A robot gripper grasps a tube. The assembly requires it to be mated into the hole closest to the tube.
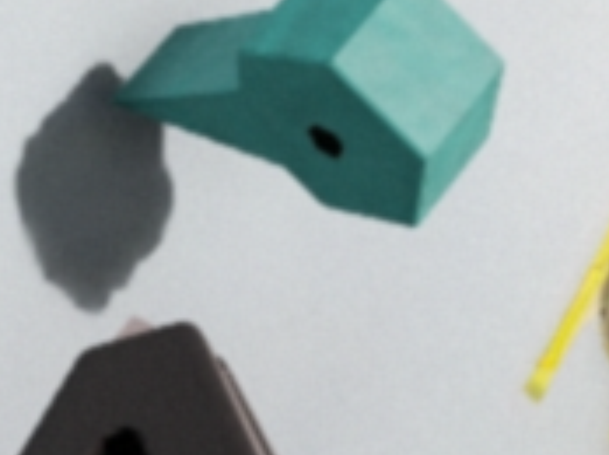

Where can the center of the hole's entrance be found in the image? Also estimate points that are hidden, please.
(326, 142)
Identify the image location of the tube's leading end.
(144, 328)
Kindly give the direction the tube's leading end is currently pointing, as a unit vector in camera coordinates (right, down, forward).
[0.48, -0.82, 0.32]
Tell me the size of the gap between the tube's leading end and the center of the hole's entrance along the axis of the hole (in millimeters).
33 mm
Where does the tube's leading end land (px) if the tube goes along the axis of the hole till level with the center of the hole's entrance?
(312, 128)
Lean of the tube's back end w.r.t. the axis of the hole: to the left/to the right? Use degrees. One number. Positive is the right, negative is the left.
+9
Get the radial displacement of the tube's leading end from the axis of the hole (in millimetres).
2 mm
